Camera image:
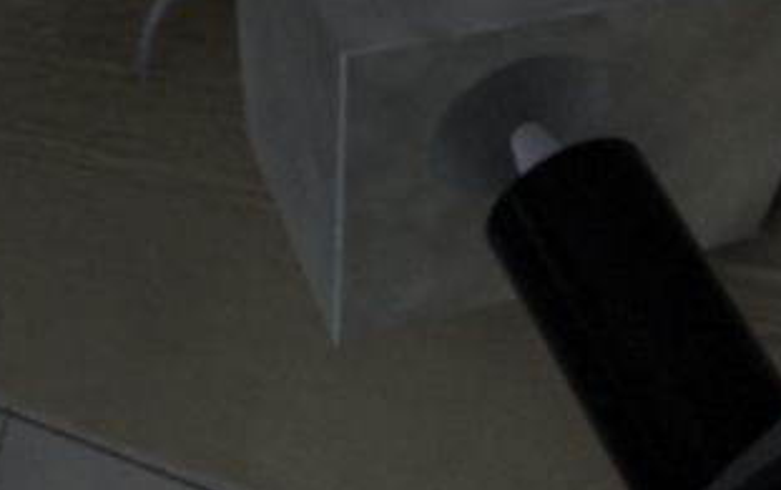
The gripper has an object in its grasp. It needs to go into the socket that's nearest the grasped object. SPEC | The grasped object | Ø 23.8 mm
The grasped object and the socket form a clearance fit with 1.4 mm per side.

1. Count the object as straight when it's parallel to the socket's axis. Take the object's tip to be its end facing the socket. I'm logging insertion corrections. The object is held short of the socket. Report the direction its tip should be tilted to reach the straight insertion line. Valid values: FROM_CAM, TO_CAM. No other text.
FROM_CAM
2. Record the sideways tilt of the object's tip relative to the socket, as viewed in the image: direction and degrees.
Left, 3°
